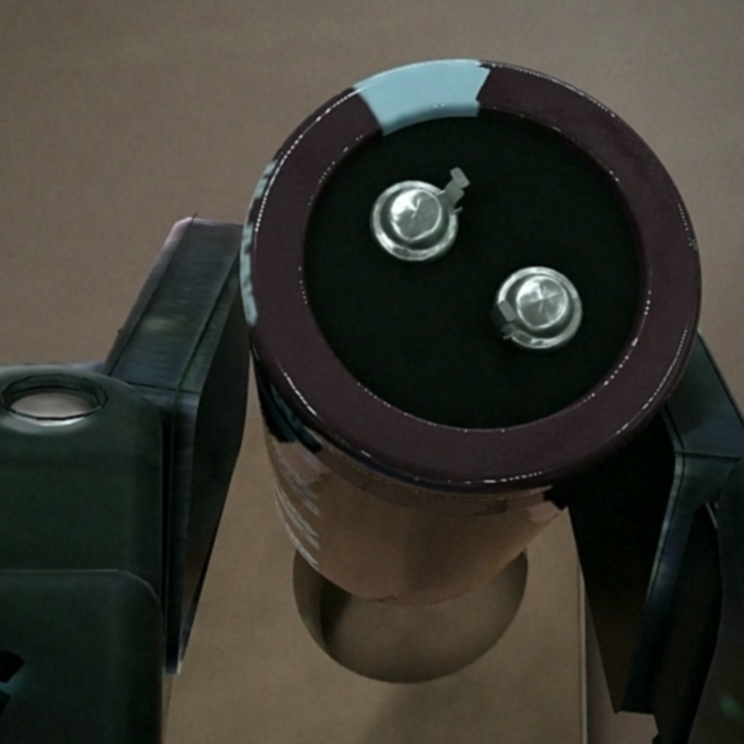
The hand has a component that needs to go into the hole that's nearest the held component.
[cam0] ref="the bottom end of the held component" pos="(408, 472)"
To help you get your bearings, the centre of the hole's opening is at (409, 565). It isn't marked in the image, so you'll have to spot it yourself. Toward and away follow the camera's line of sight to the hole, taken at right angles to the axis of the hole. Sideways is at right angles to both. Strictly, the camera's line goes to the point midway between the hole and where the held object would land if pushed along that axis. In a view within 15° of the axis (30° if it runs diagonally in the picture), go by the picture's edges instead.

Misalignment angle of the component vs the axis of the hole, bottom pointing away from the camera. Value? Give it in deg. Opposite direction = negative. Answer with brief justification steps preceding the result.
Bottom at (408, 472)
50 mm back along its center line: (459, 316)
If it were straight, that would be at (302, 209)
The difference has a component of 143.4 px closer to the camera
At about 11.26 px/mm, that's 143.4 / 11.26 = 12.7 mm
Its back end leans asin(12.7 / 50) = 15° that way, so its bottom points farther from the camera
So: 15
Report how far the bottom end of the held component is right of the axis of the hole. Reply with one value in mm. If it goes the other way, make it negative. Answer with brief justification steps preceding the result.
Bottom at (408, 472), hole at (409, 565)
Gap along the axis ≈ 35.9 mm
Pushed straight in, it lands at (449, 574)
Its miss has a component of 33.6 px right
Scale that way ≈ 7.18 px/mm
Offset = 33.6 / 7.18 = 4.7 mm
So: 4.7
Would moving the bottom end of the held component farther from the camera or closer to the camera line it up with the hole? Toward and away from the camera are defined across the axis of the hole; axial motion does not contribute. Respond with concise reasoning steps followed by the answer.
Bottom at (408, 472), hole at (409, 565)
Gap along the axis ≈ 35.9 mm
Pushed straight in, it lands at (449, 574)
Its miss has a component of 25.0 px closer to the camera
Scale that way ≈ 6.74 px/mm
Offset = 25.0 / 6.74 = 3.7 mm
So: farther
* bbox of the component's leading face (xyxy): [273, 345, 541, 606]
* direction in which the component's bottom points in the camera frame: [-0.10, 0.26, 0.96]
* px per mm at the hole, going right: 7.2
